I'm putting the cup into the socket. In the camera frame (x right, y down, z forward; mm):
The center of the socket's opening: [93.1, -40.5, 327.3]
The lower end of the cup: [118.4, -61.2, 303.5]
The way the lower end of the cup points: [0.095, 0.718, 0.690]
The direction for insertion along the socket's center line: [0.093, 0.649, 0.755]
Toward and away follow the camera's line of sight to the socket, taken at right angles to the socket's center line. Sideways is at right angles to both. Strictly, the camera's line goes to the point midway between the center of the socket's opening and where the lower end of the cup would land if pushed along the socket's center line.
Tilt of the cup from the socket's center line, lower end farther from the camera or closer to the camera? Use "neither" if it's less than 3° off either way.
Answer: closer
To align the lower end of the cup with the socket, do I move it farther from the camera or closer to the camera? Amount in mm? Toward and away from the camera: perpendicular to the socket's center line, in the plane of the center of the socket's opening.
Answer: 9.4 mm closer
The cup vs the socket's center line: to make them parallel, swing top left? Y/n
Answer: no
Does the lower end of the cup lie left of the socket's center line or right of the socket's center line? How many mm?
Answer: 26.5 mm right
